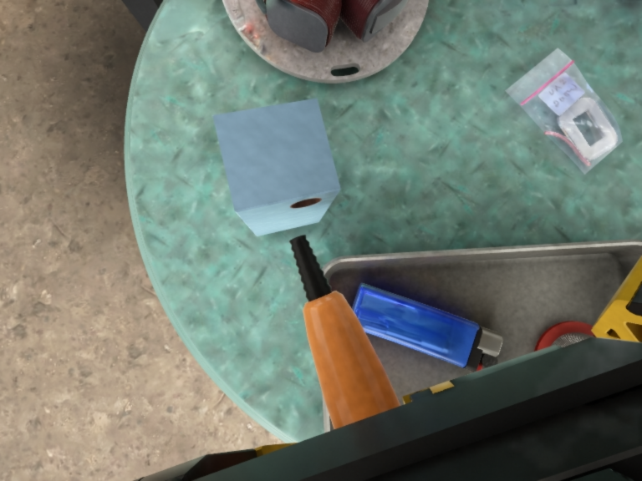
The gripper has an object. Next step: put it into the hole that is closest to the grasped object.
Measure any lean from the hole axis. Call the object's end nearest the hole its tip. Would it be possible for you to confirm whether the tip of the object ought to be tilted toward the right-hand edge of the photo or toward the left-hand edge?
It ought to be tilted toward the right-hand edge.
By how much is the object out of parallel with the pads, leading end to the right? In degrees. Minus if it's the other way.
-1
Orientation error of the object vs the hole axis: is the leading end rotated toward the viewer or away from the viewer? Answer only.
Away
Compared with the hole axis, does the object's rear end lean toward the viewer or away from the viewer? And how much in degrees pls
5 degrees toward
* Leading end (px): (297, 237)
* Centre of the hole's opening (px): (305, 203)
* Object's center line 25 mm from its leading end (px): (321, 301)
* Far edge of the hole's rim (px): (306, 206)
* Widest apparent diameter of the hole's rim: 30 px
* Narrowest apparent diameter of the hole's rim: 7 px
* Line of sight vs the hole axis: 78 degrees
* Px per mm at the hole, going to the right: 2.6
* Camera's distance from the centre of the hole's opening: 10.9 cm
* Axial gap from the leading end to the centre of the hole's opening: 12.2 mm
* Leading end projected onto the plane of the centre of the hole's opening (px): (289, 206)
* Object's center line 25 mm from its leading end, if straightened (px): (313, 303)
